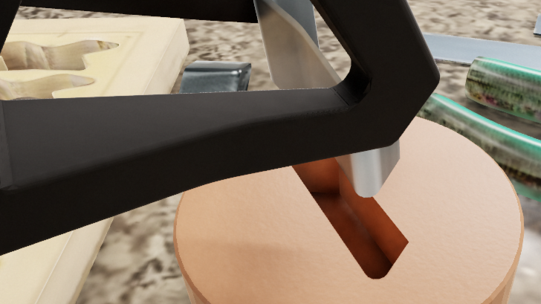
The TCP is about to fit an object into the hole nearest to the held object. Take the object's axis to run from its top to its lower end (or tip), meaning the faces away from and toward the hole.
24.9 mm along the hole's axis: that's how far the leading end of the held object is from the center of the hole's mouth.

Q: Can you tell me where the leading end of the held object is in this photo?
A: (333, 120)

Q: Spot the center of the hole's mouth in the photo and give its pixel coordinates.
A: (346, 202)

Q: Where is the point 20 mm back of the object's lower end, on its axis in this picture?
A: (321, 36)

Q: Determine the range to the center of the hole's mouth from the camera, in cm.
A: 13.8 cm

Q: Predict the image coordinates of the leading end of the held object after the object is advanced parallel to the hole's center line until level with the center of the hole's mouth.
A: (337, 207)

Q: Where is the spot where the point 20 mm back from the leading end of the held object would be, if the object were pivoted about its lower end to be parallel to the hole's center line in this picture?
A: (329, 31)

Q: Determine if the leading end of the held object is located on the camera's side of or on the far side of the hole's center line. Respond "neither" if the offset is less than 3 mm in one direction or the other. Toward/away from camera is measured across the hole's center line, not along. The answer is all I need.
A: neither

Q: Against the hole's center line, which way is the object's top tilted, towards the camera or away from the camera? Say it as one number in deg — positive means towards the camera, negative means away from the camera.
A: 4

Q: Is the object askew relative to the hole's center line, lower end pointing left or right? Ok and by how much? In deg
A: right, 4 degrees

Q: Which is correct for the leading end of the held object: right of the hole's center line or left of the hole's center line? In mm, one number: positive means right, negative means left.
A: -2.1

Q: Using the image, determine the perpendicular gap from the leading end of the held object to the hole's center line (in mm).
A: 2.6 mm
